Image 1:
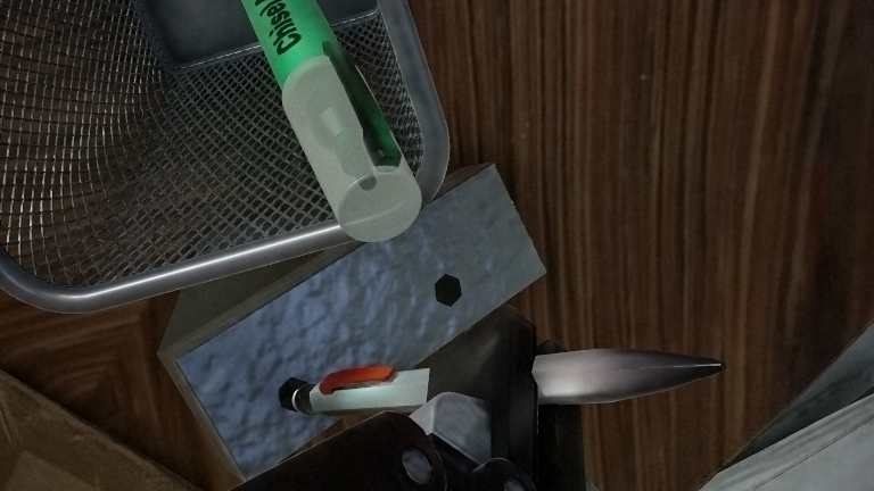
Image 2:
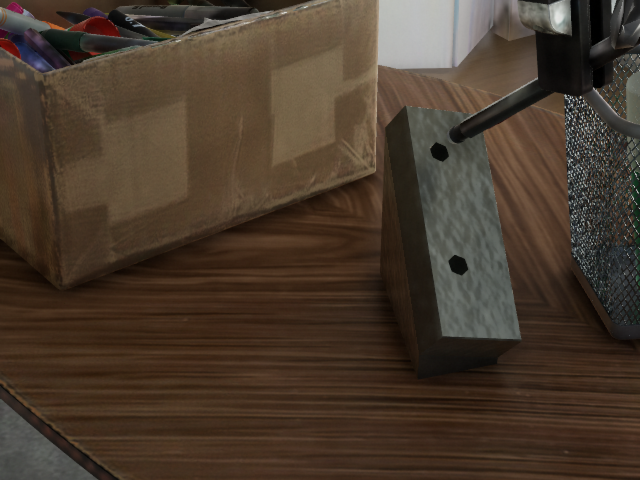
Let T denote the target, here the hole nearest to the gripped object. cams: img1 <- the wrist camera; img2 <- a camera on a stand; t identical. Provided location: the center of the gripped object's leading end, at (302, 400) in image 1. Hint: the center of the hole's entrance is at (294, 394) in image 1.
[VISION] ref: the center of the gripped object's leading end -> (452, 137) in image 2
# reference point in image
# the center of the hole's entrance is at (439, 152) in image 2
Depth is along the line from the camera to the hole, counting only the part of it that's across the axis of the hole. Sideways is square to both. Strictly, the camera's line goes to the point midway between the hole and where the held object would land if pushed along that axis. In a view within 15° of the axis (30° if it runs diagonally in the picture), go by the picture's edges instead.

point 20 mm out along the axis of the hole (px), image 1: (321, 404)
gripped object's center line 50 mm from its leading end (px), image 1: (407, 391)
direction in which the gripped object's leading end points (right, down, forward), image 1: [-0.56, 0.17, 0.81]
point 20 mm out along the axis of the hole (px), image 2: (461, 130)
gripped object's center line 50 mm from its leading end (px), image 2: (522, 98)
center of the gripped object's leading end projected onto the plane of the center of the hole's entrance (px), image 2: (440, 149)
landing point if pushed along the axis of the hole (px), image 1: (288, 395)
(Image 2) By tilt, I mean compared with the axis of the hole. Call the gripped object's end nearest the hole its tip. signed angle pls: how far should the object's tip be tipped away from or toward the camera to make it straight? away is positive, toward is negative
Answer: -3.5°
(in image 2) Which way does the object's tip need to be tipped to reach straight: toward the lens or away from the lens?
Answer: Toward the lens, by 3.5°.
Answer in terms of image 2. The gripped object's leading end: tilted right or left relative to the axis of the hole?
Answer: left
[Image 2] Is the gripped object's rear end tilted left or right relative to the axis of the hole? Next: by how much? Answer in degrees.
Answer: right, 9.9°
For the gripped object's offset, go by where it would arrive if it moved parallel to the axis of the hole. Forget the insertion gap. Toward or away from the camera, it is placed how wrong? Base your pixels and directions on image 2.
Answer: Too far away from the camera
